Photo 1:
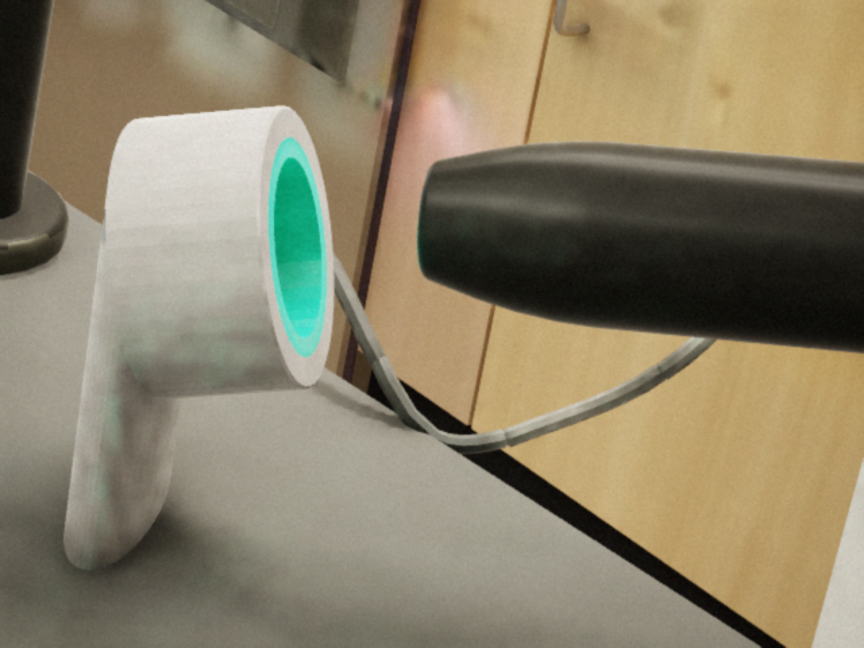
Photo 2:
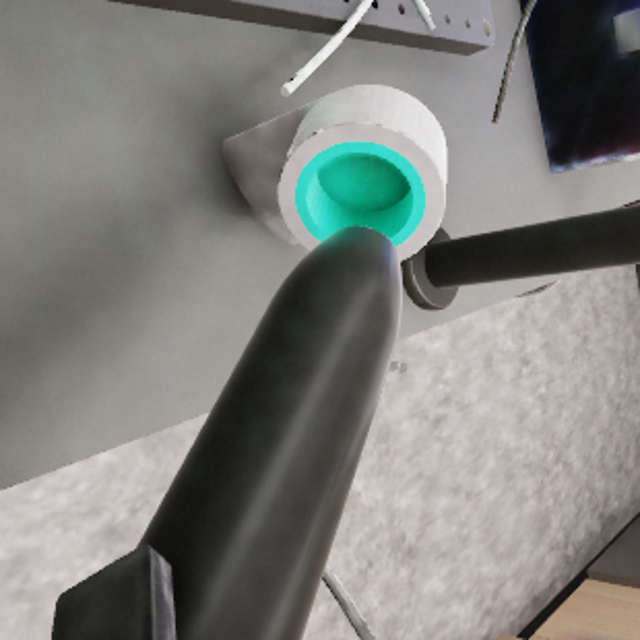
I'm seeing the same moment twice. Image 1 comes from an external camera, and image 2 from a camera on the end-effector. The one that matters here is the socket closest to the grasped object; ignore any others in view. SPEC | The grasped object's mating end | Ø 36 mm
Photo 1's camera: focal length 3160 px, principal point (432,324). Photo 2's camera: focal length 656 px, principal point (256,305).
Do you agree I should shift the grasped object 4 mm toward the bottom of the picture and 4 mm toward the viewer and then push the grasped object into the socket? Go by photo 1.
Not yet. Swing the grasped object's rear end 9° toward the top of the picture and 3° toward the viewer, pivoting on its leading end. Then make that move, and slide it straight in.
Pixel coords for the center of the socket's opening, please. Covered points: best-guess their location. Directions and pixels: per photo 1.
(298,247)
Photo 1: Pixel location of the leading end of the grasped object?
(426,219)
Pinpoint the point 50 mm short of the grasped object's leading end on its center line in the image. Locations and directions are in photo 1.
(663,240)
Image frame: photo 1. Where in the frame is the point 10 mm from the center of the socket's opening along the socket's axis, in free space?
(344,243)
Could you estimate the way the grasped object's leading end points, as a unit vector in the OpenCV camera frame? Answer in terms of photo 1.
[-0.98, -0.09, 0.16]
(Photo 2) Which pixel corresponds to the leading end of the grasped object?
(362,254)
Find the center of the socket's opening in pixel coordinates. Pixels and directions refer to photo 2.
(358,201)
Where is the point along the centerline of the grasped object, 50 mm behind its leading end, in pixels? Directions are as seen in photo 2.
(315,363)
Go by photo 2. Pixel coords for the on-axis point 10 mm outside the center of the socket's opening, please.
(355,216)
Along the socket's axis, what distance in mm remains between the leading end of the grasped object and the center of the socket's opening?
27 mm
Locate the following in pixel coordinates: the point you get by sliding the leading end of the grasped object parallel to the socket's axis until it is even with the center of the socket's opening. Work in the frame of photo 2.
(370,211)
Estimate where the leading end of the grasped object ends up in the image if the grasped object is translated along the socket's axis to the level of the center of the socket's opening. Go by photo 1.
(302,229)
